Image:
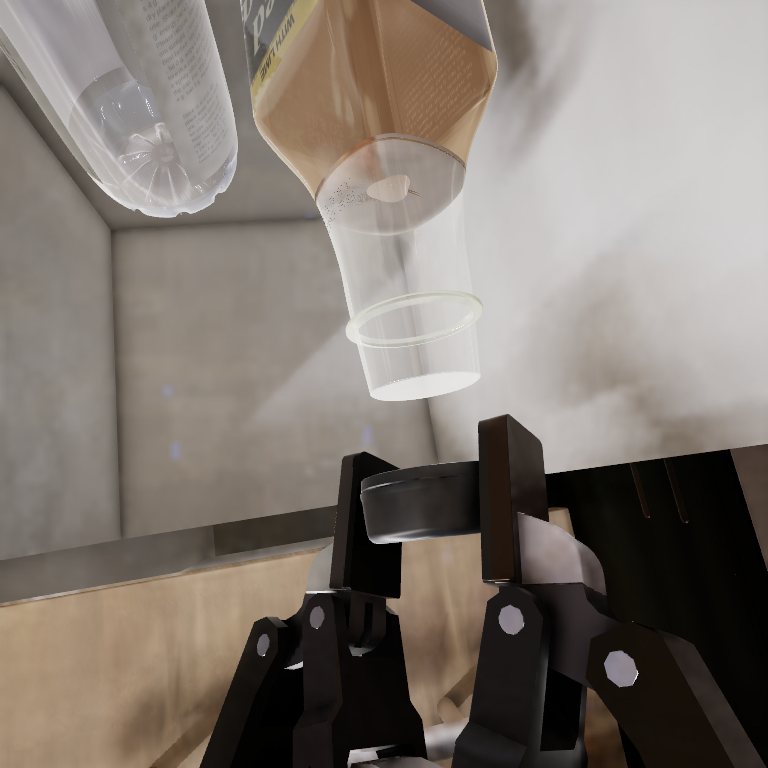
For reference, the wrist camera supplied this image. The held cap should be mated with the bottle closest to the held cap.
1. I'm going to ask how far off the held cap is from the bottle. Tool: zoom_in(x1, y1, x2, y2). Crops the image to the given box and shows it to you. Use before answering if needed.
zoom_in(290, 300, 550, 560)
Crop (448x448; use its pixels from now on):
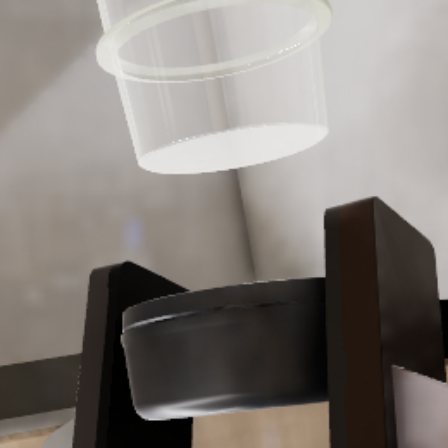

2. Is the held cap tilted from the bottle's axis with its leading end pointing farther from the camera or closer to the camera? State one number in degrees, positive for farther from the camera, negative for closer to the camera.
4.7

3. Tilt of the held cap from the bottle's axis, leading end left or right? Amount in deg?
Right, 2.1°

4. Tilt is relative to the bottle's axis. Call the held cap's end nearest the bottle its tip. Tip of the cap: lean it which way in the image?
Left

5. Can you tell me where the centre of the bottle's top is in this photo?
[233, 152]

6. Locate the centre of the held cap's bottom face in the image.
[248, 299]

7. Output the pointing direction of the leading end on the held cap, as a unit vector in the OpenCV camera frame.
[-0.10, -0.95, 0.30]

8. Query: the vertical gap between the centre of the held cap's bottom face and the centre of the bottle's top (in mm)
23.2 mm
